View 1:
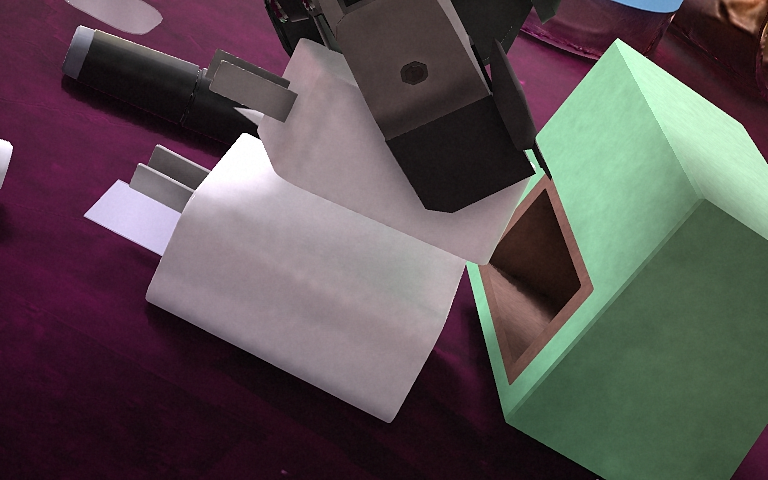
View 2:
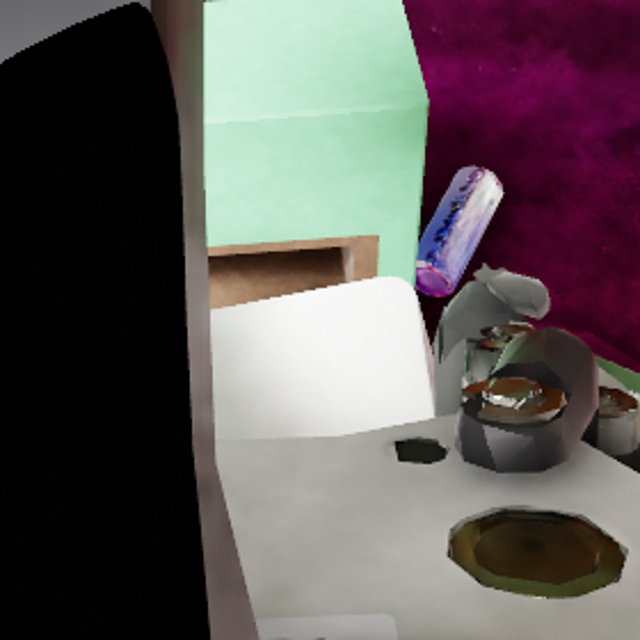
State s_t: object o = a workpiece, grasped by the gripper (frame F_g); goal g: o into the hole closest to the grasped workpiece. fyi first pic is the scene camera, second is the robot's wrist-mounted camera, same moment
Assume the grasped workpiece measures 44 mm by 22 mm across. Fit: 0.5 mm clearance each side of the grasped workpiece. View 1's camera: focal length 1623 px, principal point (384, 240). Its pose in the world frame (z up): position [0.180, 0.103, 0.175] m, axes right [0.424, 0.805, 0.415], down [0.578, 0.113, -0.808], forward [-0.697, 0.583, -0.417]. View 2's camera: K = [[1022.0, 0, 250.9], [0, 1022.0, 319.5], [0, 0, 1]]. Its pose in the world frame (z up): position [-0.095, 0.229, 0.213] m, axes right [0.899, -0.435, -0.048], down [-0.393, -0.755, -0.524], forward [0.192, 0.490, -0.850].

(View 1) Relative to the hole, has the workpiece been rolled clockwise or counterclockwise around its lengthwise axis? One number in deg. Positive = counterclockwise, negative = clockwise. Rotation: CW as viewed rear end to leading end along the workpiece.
13

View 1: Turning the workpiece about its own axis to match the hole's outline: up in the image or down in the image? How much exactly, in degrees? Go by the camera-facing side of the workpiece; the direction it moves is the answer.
13° down

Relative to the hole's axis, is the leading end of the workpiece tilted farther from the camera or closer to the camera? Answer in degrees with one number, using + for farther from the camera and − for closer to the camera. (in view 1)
-4

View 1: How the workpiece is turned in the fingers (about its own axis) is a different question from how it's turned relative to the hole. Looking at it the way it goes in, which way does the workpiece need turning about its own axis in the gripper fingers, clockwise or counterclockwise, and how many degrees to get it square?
11° clockwise

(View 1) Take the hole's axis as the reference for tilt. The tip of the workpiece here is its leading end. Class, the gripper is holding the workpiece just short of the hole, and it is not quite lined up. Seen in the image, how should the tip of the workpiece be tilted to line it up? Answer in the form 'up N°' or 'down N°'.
down 8°

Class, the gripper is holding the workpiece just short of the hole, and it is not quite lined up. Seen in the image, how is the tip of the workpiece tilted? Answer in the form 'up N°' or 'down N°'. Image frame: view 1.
up 8°

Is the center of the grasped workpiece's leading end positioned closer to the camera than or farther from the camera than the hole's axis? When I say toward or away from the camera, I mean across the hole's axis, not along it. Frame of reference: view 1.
closer
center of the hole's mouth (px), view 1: (530, 272)
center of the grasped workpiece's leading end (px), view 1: (491, 193)
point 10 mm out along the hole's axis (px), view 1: (494, 250)
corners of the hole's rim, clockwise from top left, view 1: (545, 187), (581, 286), (513, 364), (485, 259)
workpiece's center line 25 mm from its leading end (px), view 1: (384, 145)
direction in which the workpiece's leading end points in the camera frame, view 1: [0.88, 0.38, 0.28]
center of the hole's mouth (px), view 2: (246, 293)
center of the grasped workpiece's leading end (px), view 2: (303, 327)
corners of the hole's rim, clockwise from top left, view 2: (132, 261), (353, 245), (352, 322), (147, 337)
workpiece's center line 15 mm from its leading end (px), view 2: (308, 397)
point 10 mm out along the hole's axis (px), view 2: (248, 328)
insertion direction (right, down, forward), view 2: [-0.04, -0.73, 0.68]
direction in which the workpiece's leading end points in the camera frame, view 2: [-0.03, -0.82, 0.57]
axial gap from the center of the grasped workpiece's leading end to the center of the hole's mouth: 23.9 mm
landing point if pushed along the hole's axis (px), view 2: (294, 239)
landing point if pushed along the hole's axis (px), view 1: (579, 248)

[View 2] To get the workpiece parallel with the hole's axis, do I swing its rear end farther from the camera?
no

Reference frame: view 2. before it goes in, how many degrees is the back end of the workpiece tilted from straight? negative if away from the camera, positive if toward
-8°
